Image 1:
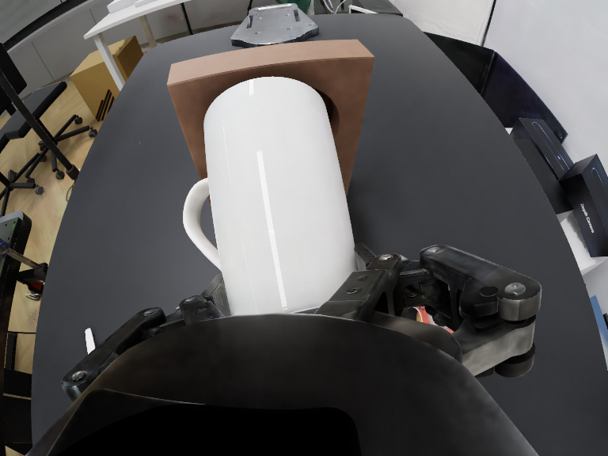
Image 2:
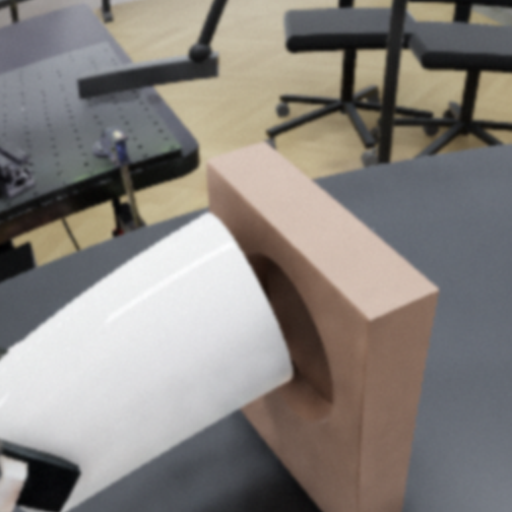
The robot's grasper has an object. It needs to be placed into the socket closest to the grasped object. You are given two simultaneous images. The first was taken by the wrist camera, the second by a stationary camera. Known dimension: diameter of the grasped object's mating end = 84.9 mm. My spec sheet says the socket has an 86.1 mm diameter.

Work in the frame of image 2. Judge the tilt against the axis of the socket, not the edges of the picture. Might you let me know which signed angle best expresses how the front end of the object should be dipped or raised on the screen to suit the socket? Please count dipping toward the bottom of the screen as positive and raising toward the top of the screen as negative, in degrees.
+5°

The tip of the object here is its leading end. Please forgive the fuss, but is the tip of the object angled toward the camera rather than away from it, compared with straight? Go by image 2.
Yes

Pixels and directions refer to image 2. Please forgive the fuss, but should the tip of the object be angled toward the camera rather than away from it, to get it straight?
No

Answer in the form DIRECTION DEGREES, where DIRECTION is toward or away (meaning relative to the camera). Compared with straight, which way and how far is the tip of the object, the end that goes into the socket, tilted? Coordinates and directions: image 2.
toward 10

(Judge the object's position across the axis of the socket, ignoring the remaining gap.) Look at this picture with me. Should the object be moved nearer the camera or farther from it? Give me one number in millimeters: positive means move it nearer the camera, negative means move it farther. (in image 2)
-3.3 mm

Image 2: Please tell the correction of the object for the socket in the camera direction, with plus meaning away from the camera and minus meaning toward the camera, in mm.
+3.3 mm

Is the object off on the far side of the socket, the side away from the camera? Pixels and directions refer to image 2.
No

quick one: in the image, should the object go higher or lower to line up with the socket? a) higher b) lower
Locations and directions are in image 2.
b

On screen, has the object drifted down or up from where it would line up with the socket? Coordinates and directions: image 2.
Up

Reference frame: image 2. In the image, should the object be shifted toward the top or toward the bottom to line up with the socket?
Toward the bottom
